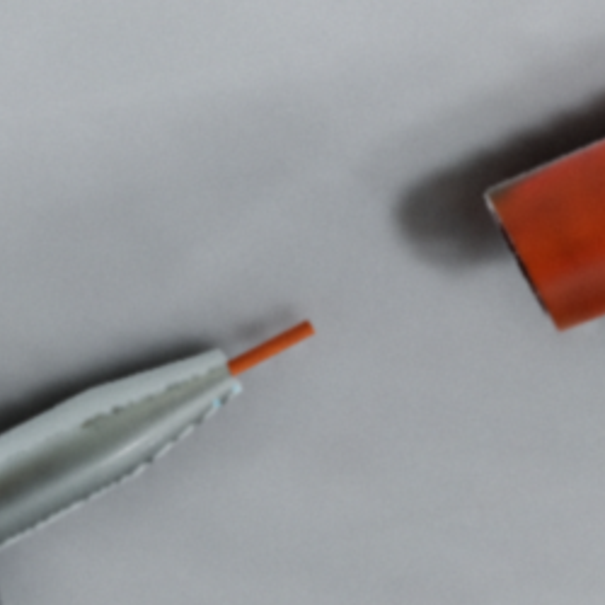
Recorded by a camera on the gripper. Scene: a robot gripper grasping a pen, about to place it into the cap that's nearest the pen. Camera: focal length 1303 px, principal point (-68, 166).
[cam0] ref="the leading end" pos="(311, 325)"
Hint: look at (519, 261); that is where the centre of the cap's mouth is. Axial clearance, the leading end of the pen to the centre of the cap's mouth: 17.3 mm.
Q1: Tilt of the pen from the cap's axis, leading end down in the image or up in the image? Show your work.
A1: Leading end at (311, 325)
20 mm back along its center line: (112, 431)
If it were straight, that would be at (107, 411)
The difference has a component of 20.8 px down in the image
At about 11.29 px/mm, that's 20.8 / 11.29 = 1.8 mm
Its back end leans asin(1.8 / 20) = 5° that way, so its leading end points up in the image
=> up
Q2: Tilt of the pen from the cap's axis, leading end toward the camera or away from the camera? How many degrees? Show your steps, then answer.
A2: If it were straight, the pen would be seen about 96° from end-on
It's seen about 92° from end-on
Its back end leans 96 - 92 = 4° toward the camera, so its leading end points away from the camera
=> away, 4°
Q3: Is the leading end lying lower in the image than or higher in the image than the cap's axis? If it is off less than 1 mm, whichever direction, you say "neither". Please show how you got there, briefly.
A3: Leading end at (311, 325), cap at (519, 261)
Gap along the axis ≈ 17.3 mm
Pushed straight in, it lands at (507, 243)
Its miss has a component of 21.5 px up in the image
Scale that way ≈ 12.69 px/mm
Offset = 21.5 / 12.69 = 1.7 mm
=> higher
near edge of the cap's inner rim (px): (522, 261)
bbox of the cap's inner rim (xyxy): [491, 207, 548, 317]
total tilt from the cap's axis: 7°
